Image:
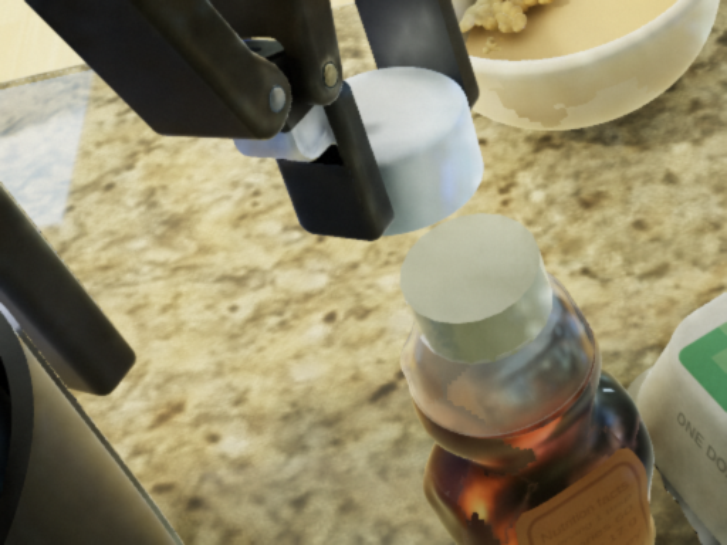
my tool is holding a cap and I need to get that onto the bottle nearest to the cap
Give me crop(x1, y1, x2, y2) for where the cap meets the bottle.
crop(240, 80, 600, 440)
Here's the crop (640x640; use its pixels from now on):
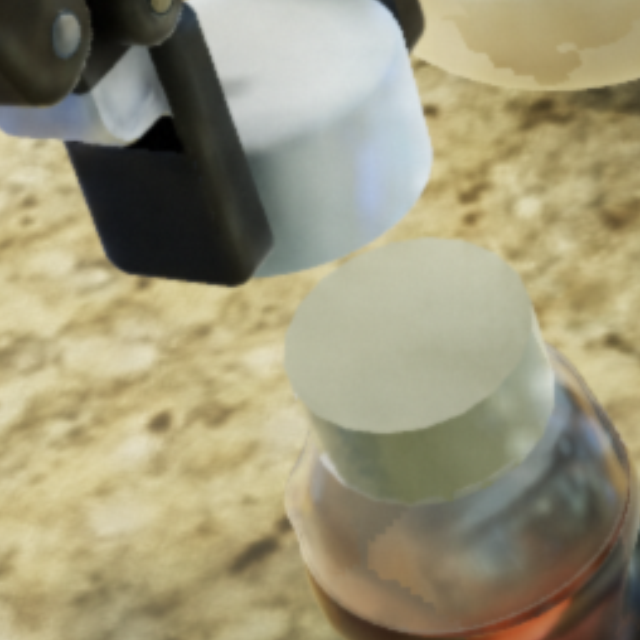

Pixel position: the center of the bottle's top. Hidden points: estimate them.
(406, 331)

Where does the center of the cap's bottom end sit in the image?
(277, 179)

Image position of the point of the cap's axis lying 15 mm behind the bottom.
(255, 86)

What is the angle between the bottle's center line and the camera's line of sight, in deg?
43 deg

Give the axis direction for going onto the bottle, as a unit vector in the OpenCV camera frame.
[0.28, 0.64, 0.72]

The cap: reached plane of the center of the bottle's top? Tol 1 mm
no

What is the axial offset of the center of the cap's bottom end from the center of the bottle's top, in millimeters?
33 mm

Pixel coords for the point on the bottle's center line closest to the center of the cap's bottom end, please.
(348, 167)

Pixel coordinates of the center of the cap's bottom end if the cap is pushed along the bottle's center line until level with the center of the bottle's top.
(339, 341)

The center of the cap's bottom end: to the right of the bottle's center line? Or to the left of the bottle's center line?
left

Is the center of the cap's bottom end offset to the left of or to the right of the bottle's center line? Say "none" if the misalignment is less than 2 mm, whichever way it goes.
left

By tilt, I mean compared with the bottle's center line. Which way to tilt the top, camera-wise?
Toward the camera.

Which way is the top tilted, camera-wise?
Away from the camera.

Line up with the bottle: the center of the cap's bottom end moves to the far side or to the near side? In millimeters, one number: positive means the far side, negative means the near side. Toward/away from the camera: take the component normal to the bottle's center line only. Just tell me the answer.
-3

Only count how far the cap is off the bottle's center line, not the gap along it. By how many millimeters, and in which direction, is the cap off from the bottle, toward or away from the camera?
3 mm away from the camera
